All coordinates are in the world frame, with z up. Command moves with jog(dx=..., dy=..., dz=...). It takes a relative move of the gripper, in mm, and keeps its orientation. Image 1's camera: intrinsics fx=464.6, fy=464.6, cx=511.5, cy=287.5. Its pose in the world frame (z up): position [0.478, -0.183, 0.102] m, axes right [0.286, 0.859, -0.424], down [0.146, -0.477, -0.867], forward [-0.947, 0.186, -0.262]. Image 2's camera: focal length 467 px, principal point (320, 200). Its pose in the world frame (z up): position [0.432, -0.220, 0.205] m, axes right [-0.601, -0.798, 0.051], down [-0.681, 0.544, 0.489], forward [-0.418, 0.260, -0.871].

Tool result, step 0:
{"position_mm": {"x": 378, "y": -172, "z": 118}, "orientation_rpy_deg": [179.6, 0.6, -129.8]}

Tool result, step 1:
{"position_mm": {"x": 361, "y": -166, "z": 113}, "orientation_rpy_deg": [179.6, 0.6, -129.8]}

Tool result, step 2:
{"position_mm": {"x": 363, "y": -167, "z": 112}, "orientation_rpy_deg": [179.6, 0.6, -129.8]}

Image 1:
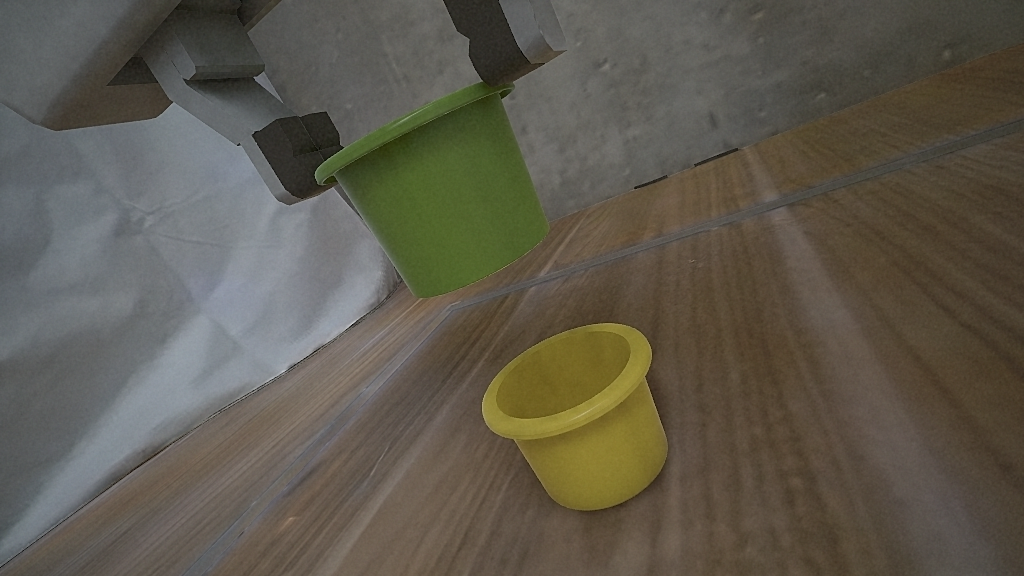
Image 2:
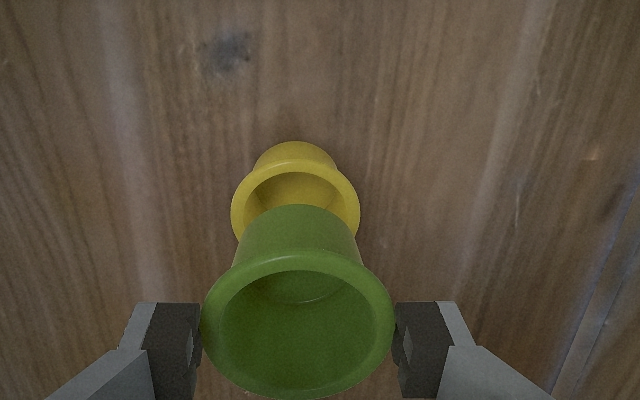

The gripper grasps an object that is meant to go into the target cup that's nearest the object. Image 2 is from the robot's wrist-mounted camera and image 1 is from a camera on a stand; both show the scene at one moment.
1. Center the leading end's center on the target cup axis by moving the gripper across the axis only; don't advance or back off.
jog(dx=-10, dy=8, dz=0)
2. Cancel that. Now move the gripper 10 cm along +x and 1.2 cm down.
jog(dx=100, dy=0, dz=-12)
